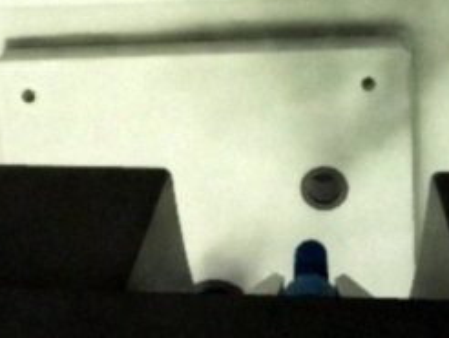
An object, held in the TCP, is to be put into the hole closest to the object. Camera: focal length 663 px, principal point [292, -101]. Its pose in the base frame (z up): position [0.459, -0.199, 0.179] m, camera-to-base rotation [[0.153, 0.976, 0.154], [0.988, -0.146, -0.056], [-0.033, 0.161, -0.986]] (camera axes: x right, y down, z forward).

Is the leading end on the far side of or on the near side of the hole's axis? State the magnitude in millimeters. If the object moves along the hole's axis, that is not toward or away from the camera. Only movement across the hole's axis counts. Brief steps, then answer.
Leading end at [310, 255], hole at [324, 188]
Gap along the axis ≈ 13.9 mm
Pushed straight in, it lands at [311, 219]
Its miss has a component of 30.9 px to the far side
Scale that way ≈ 3.4 px/mm
Offset = 30.9 / 3.4 = 9.1 mm
Answer: Far side, 9.1 mm
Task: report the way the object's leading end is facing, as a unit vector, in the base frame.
[0.18, -0.02, -0.98]
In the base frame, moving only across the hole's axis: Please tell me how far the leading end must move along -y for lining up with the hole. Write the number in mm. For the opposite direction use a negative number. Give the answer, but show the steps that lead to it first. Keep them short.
Move right ≈ 3.6 mm, along [0.14, 0.99, 0.00]
Move to the far side ≈ -9.1 mm, along [0.99, -0.14, 0.00]
y: 3.6 × 0.99 + -9.1 × -0.14 = 4.8 mm
Answer: -4.8
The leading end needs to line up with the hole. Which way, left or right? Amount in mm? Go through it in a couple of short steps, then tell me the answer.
Leading end at [310, 255], hole at [324, 188]
Gap along the axis ≈ 13.9 mm
Pushed straight in, it lands at [311, 219]
Its miss has a component of 13.4 px left
Scale that way ≈ 3.72 px/mm
Offset = 13.4 / 3.72 = 3.6 mm
Answer: Right, 3.6 mm
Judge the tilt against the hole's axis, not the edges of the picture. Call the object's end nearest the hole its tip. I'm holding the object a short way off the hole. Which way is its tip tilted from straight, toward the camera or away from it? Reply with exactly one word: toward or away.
away
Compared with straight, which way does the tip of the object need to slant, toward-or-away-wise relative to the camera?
Toward the camera
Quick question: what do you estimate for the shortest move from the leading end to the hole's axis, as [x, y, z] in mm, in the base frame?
[-8.5, 4.8, 0.0]
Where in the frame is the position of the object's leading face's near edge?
[310, 238]
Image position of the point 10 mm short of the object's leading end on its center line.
[310, 277]
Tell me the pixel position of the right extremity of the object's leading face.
[327, 255]
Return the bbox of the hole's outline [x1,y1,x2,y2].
[307, 173, 340, 203]
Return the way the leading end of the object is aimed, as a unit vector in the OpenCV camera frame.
[0.04, 0.02, 1.00]
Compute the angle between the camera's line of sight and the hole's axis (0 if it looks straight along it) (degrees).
33°
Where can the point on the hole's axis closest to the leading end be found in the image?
[325, 222]
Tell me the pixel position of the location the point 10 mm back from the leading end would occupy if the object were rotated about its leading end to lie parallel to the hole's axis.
[310, 284]
